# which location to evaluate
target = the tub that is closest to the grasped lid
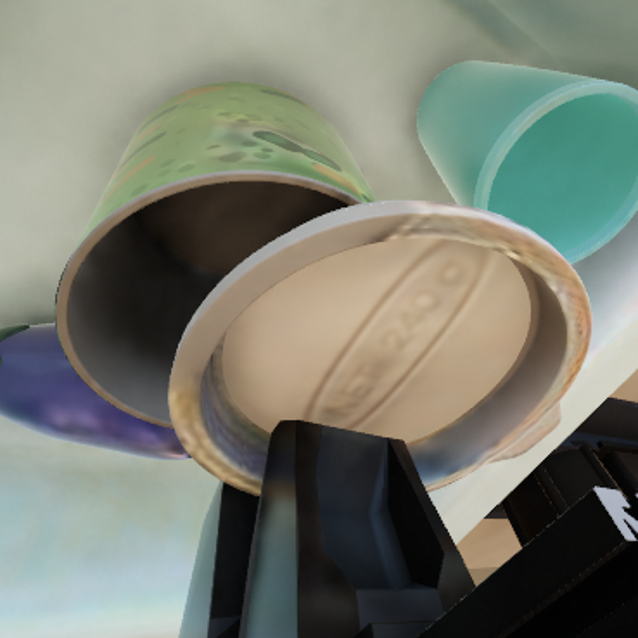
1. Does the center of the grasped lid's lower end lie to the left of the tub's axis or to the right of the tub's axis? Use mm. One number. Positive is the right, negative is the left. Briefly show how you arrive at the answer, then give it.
Leading end at (383, 349), tub at (257, 327)
Gap along the axis ≈ 13.3 mm
Pushed straight in, it lands at (364, 301)
Its miss has a component of 110.4 px to the right
Scale that way ≈ 5.35 px/mm
Offset = 110.4 / 5.35 = 20.6 mm
So: 20.6

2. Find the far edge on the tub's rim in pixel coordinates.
(289, 421)

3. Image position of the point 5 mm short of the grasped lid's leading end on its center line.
(389, 372)

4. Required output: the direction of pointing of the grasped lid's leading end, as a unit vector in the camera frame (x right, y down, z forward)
[-0.19, -0.56, 0.80]

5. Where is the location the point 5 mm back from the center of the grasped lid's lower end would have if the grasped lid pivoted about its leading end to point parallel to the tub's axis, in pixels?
(392, 371)
